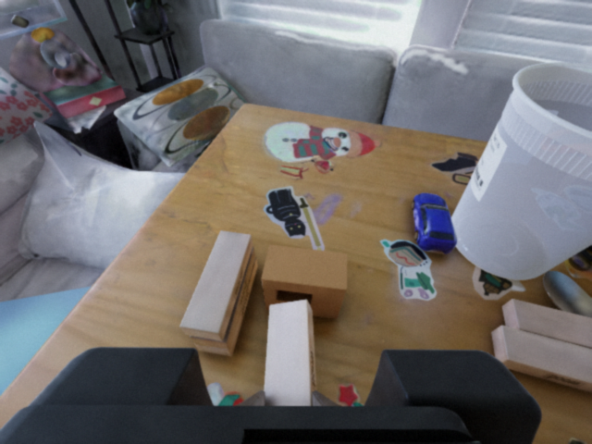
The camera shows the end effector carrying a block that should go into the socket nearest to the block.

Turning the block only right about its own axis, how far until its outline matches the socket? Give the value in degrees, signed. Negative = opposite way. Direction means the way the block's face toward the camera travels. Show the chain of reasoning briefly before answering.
Across its leading end, its midline runs from [272, 310] to [310, 304]
Matched to the socket, that would run from [272, 307] to [310, 307]
So it's rolled about 17° left
So: 17
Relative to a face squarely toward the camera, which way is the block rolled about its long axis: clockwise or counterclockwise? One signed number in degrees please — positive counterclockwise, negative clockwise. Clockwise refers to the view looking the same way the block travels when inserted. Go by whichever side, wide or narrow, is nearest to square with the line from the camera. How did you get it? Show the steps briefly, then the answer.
Across its leading end, its midline runs from [272, 310] to [310, 304]
Square to the camera, that would run from [272, 307] to [310, 307]
So it's rolled about 16° counterclockwise
So: 16
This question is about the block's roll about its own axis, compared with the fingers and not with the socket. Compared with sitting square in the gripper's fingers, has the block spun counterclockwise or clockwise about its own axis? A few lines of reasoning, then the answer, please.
Across its leading end, its midline runs from [272, 310] to [310, 304]
Square in the fingers, that would run from [272, 307] to [310, 307]
So it's rolled about 17° counterclockwise
So: counterclockwise
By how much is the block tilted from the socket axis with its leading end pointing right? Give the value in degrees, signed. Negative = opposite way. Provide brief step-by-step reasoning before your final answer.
Leading end at [291, 307]
50 mm back along its center line: [290, 396]
If it were straight, that would be at [278, 397]
The difference has a component of 12.3 px right
At about 1.93 px/mm, that's 12.3 / 1.93 = 6.4 mm
Its tail end leans asin(6.4 / 50) = 7° that way, so its leading end points left
So: -7
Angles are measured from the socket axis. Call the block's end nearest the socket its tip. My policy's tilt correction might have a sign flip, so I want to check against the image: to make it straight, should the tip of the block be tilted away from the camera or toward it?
The tip should be tilted toward the camera.
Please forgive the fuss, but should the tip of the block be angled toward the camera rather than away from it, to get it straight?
Yes
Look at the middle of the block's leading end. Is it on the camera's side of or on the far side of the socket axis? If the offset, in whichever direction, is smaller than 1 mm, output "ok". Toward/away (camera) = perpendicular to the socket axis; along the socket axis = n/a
camera's side
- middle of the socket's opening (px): [293, 297]
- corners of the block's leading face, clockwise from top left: [269, 304], [307, 298], [312, 310], [276, 315]
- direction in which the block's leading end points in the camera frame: [-0.01, -0.69, 0.72]
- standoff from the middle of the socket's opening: 13.9 mm
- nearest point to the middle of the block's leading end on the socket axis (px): [290, 316]
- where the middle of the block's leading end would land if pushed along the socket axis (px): [294, 287]
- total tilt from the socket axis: 9°
